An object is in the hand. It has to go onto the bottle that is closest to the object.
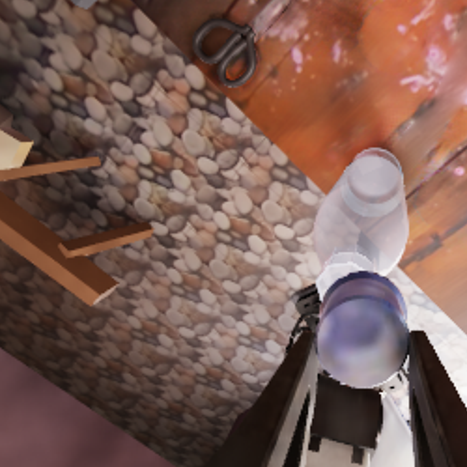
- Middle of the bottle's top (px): (346, 288)
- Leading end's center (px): (363, 313)
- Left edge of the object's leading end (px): (320, 305)
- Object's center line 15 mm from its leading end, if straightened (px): (358, 345)
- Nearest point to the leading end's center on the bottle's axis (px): (339, 315)
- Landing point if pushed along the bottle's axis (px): (367, 287)
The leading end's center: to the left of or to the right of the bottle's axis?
Right
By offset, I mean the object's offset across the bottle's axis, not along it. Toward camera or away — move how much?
2.9 mm away from the camera.
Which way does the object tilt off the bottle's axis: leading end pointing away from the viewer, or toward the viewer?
Away
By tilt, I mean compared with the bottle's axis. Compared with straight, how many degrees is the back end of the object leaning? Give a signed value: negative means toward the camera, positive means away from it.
-16°
